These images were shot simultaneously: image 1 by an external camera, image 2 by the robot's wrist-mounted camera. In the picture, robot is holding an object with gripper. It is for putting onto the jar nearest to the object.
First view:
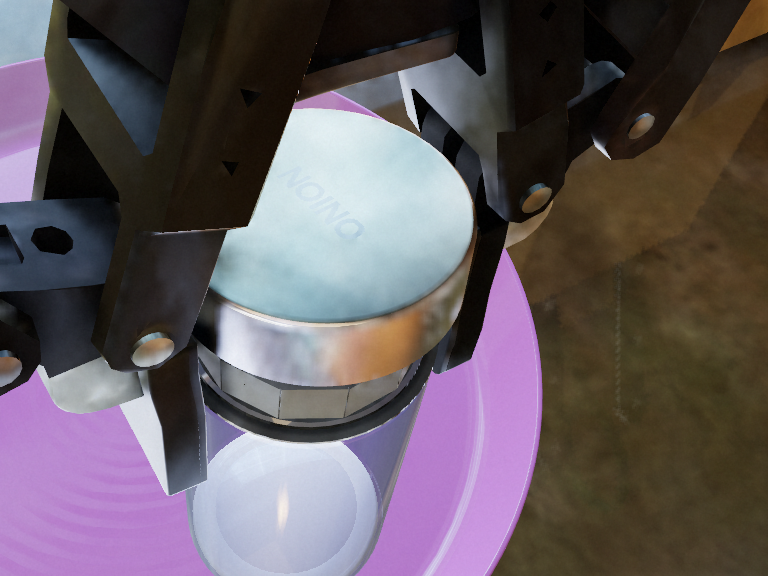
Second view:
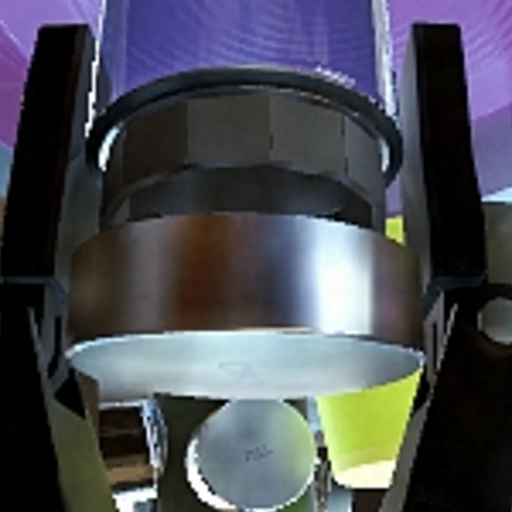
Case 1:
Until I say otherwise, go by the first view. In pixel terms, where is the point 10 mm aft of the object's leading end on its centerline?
(320, 218)

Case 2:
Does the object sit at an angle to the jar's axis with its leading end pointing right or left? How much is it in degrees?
Right, 2°

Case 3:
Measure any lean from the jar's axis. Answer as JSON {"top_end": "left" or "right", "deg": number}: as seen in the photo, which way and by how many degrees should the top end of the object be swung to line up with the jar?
{"top_end": "right", "deg": 2}

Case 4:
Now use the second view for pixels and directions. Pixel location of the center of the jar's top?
(245, 232)

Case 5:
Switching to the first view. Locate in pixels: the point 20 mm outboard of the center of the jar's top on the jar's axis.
(320, 200)

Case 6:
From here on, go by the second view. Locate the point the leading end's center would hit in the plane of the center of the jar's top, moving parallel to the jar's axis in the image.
(245, 226)

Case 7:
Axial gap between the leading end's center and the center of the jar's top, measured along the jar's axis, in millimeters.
6.5 mm

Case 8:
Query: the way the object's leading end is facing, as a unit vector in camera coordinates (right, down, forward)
[-0.03, -0.89, 0.46]

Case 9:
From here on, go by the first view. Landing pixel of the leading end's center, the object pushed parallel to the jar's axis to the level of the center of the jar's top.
(315, 292)

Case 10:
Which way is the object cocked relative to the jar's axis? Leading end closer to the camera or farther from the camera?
Closer

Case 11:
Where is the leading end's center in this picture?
(318, 267)

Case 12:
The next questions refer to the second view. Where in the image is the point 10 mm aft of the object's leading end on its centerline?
(245, 351)

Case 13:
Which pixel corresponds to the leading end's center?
(245, 273)

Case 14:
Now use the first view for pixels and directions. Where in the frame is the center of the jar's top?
(310, 284)

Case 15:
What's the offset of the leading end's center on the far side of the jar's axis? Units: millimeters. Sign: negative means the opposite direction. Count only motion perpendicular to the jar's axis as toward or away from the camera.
-1.4

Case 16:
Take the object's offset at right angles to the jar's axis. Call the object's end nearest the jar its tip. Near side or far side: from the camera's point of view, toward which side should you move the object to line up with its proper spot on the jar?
Far side
